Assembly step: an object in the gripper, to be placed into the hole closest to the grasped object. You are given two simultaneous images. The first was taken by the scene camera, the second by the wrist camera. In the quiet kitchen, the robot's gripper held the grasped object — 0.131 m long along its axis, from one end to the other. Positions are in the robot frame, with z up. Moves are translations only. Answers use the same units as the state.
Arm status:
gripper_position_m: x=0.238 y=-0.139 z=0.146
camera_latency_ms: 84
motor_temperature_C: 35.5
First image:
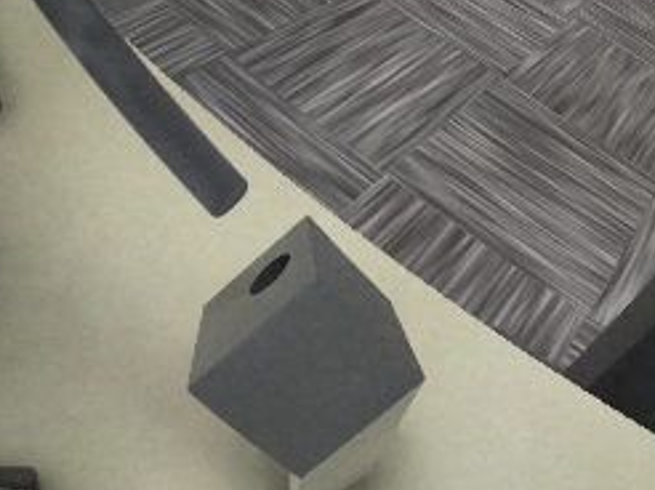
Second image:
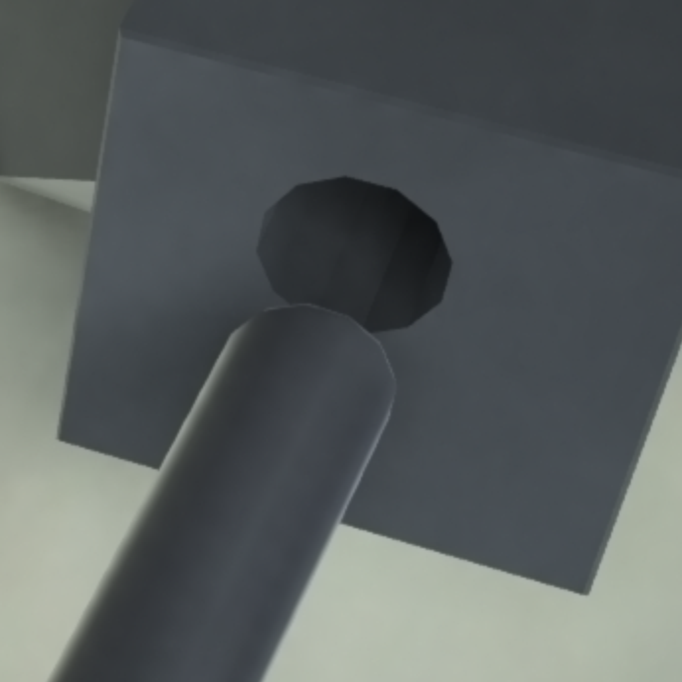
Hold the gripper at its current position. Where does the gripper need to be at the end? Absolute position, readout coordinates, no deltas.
x=0.238 y=-0.139 z=0.146
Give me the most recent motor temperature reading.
35.5 C
